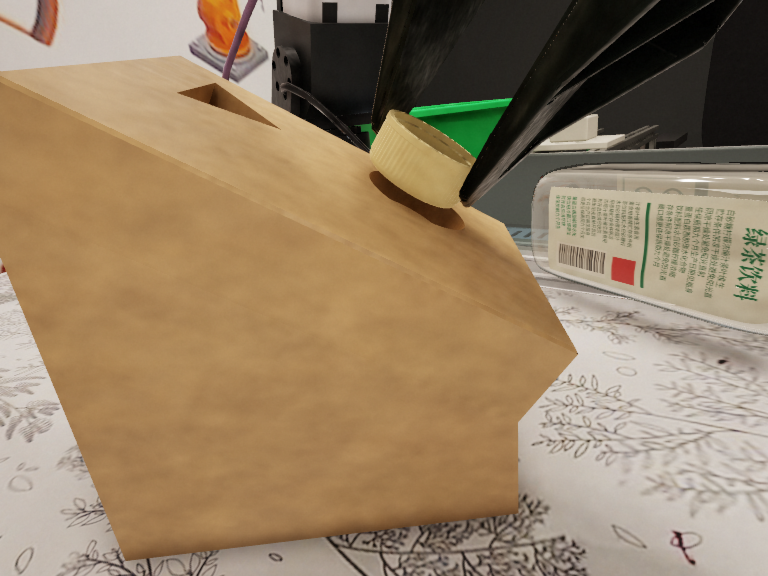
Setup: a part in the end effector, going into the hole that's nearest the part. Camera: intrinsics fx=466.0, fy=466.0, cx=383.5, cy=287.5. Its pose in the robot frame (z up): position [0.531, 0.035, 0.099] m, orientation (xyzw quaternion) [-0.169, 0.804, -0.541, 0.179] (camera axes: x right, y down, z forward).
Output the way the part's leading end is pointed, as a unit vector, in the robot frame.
[0.59, 0.12, -0.80]

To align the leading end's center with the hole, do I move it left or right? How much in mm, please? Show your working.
Leading end at (411, 180), hole at (417, 199)
Gap along the axis ≈ 4.0 mm
Pushed straight in, it lands at (405, 192)
Its miss has a component of 14.2 px left
Scale that way ≈ 3.39 px/mm
Offset = 14.2 / 3.39 = 4.2 mm
Answer: 4.2 mm right

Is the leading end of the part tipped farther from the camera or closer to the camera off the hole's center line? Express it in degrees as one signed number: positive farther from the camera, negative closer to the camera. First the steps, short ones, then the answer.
If it were straight, the part would be seen about 77° from end-on
It's seen about 75° from end-on
Its tail end leans 77 - 75 = 2° closer to the camera, so its leading end points farther from the camera
Answer: 2

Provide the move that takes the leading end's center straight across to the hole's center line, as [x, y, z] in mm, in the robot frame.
[-3.3, -1.2, -2.3]

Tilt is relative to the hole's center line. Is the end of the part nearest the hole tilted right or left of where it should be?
left

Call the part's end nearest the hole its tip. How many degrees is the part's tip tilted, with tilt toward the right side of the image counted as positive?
-3°
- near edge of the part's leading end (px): (404, 192)
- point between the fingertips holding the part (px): (415, 159)
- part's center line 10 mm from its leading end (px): (430, 150)
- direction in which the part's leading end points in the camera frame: [-0.49, 0.74, 0.46]
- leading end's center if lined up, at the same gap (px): (424, 187)
